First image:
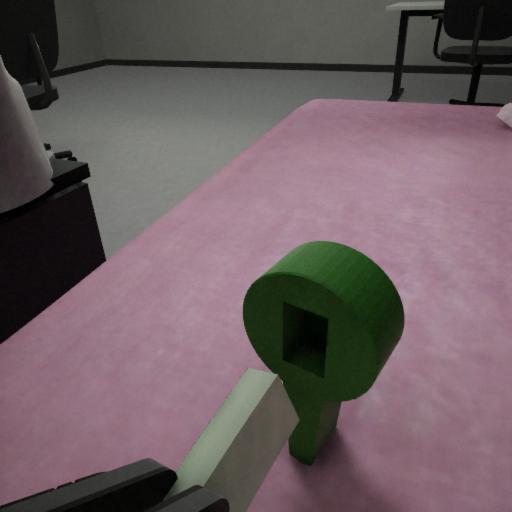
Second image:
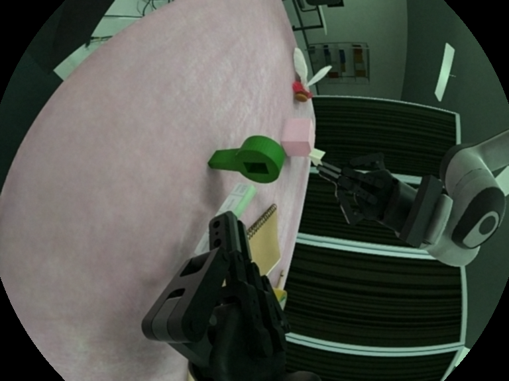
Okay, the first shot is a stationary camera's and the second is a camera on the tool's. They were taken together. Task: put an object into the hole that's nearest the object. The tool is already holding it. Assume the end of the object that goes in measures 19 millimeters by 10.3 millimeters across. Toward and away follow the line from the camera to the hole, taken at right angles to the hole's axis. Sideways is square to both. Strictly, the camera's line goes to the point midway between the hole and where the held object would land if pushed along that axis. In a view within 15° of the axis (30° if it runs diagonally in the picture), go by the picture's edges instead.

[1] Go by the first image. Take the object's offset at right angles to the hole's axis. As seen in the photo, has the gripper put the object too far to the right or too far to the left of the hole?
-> It has put it too far to the right.
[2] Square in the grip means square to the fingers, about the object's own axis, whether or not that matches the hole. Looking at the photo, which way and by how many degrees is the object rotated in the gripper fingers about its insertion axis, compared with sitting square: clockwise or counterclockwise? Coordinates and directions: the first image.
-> counterclockwise, 6°
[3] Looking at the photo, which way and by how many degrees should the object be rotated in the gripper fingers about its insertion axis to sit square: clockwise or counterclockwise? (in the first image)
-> clockwise, 6°
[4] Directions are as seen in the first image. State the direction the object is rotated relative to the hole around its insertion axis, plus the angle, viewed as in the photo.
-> counterclockwise, 15°
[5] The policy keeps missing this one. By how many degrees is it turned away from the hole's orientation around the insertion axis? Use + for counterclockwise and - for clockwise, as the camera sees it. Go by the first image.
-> 15°
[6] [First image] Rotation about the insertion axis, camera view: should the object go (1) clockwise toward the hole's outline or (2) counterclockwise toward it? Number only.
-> 1
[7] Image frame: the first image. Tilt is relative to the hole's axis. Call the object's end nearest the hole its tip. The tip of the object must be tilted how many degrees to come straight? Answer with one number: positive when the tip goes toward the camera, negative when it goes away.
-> -8°
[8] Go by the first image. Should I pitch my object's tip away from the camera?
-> Yes.
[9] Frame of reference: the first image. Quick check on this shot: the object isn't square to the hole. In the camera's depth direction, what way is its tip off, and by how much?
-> Toward the camera, 8°
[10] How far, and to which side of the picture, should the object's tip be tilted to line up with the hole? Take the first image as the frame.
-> 8° to the right
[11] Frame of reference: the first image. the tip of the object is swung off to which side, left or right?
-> left
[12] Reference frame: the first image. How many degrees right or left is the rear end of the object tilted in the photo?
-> 8° right.
